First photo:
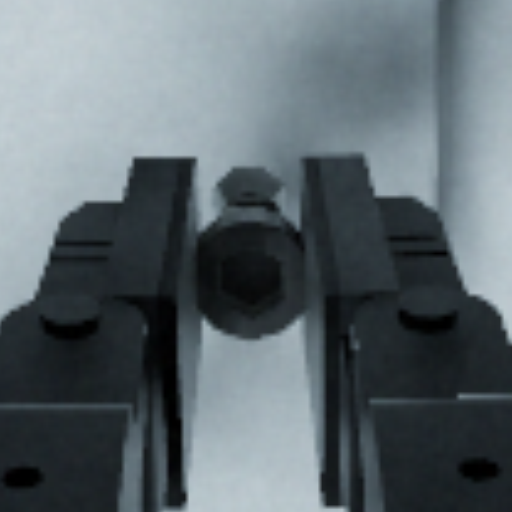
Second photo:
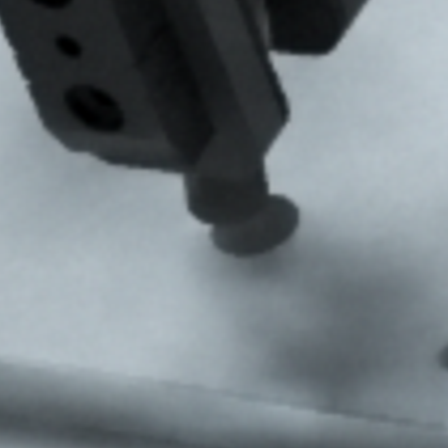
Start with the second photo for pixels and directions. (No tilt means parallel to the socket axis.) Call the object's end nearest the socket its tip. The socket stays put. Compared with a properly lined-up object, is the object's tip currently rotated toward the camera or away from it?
The tip is rotated 6° away from the camera.
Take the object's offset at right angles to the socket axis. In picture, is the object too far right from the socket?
No
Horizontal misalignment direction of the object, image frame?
left
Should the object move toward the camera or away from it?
toward
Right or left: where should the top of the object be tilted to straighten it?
left
